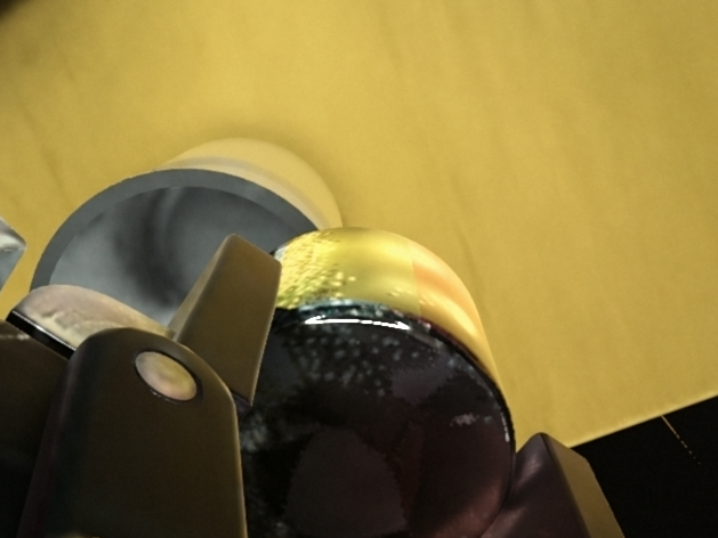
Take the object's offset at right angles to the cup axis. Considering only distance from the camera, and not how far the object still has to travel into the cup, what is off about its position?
It is too close to the camera

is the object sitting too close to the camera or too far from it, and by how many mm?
too close to the camera, 12.1 mm

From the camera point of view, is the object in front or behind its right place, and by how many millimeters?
In front, 12.1 mm

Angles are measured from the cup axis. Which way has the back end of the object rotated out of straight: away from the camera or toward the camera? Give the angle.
Away from the camera, 5°

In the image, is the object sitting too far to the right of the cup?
Yes

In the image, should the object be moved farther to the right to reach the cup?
No

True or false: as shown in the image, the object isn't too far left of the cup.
True
